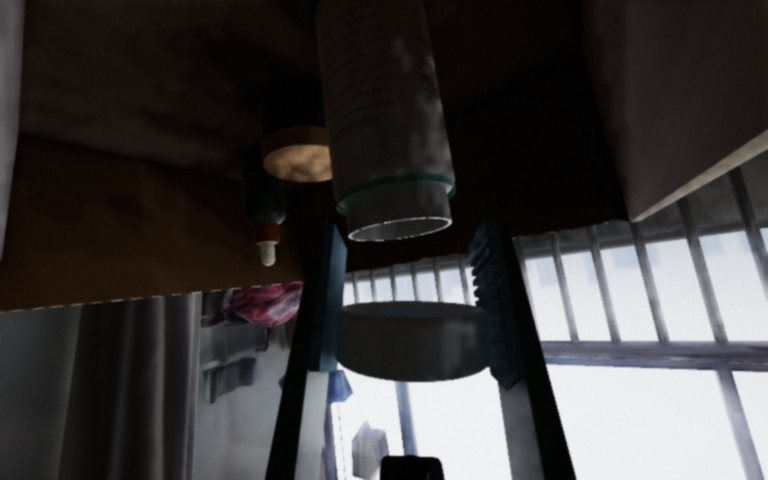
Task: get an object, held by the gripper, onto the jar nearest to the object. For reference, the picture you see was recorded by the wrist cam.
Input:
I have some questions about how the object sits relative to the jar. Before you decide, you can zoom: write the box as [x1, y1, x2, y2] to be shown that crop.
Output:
[280, 170, 530, 420]
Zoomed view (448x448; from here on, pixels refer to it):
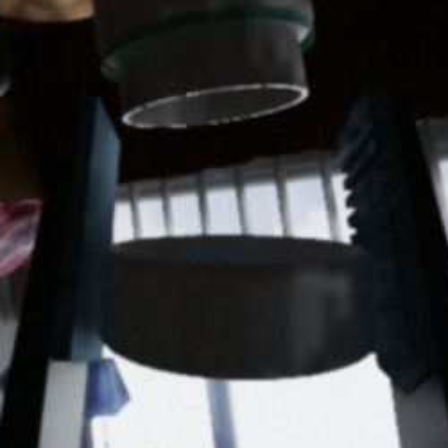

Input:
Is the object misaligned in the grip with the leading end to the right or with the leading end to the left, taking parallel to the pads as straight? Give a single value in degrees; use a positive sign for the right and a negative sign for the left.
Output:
0

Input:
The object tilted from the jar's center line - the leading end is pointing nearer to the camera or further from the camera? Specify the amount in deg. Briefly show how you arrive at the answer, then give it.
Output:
If it were straight, the object would be seen about 96° from end-on
It's seen about 96° from end-on
Its rear end leans 96 - 96 = 0°
=> 0°

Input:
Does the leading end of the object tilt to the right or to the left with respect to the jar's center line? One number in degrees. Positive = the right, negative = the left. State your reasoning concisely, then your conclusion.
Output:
Leading end at (233, 245)
10 mm back along its center line: (234, 300)
If it were straight, that would be at (240, 299)
The difference has a component of 6.9 px to the left
At about 5.33 px/mm, that's 6.9 / 5.33 = 1.3 mm
Its rear end leans asin(1.3 / 10) = 7° that way, so its leading end points to the right
=> 7
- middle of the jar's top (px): (214, 109)
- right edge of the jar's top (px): (307, 96)
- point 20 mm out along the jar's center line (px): (226, 195)
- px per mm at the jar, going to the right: 4.3
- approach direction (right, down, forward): [-0.13, -0.98, 0.15]
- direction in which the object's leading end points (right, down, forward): [0.00, -0.99, 0.13]
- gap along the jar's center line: 29.5 mm
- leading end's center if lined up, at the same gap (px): (233, 237)
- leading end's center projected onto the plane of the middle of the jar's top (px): (211, 95)
